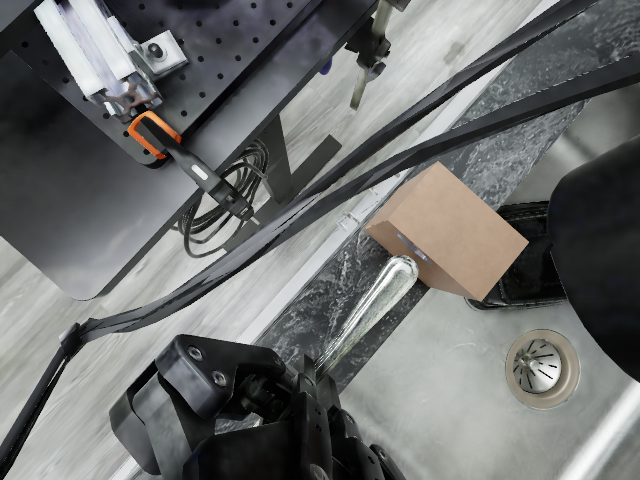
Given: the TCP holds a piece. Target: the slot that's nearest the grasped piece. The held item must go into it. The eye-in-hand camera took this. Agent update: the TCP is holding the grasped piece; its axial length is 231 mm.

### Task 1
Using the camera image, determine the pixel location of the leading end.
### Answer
[412, 259]
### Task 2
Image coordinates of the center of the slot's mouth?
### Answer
[413, 248]
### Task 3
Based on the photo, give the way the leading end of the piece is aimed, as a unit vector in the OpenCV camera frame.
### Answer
[0.66, -0.75, 0.04]
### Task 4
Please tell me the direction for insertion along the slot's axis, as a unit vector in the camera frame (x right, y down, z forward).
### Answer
[0.66, -0.75, 0.07]
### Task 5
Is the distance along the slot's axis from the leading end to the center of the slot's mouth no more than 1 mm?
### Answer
No
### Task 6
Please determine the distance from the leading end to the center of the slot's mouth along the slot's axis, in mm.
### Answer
8.6 mm
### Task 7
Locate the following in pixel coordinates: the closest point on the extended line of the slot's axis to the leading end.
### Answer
[404, 257]
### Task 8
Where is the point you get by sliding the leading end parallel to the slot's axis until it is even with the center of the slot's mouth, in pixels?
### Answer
[421, 249]
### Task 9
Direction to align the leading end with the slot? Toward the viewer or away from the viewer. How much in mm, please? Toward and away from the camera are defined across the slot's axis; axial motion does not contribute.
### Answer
Unclear from this view: somewhere between 1.0 mm away and 12.0 mm away. A closer look or another angle would help.
